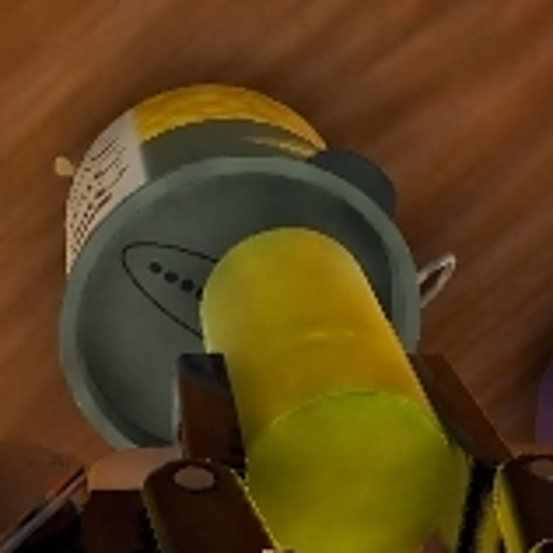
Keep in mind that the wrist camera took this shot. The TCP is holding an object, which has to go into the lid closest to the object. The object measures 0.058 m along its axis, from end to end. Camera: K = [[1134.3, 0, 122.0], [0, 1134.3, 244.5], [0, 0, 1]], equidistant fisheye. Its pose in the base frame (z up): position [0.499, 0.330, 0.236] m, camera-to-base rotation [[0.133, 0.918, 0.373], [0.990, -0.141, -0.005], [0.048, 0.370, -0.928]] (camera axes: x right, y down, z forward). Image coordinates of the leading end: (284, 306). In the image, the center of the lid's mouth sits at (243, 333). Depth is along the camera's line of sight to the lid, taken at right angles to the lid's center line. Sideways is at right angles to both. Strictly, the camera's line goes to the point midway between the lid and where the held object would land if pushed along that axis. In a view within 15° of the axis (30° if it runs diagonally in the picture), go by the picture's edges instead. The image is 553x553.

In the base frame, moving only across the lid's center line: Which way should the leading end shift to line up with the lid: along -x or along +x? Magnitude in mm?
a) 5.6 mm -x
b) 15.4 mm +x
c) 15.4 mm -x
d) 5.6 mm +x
d
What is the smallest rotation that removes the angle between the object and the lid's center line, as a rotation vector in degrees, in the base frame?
[-3, 1, 0]
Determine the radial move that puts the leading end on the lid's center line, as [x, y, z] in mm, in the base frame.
[5.6, -7.2, 0.0]
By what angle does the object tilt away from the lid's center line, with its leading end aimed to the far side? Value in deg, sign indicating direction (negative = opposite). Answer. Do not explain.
+1.6
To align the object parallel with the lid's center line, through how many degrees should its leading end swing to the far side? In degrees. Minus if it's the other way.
-1.6
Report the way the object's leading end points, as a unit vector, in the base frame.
[0.02, 0.04, -1.00]
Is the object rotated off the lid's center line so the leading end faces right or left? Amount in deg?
Right, 2.2°
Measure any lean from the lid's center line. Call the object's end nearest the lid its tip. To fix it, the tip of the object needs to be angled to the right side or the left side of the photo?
It needs to be angled to the left side.
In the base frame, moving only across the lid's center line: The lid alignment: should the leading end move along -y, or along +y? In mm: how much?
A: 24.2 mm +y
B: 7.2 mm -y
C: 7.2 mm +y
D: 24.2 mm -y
B
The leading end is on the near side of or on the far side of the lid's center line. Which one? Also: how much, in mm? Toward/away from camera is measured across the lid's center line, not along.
Near side, 3.8 mm
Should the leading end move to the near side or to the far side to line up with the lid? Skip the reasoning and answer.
Far side
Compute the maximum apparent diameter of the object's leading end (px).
169 px
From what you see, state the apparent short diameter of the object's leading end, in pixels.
152 px
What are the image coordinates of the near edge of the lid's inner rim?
(186, 186)
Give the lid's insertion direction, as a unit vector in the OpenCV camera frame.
[-0.05, -0.37, 0.93]
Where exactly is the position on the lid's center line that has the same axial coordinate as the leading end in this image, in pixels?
(246, 341)
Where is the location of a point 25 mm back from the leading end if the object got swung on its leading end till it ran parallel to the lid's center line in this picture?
(313, 375)
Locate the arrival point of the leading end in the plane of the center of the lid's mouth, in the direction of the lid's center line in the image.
(281, 298)
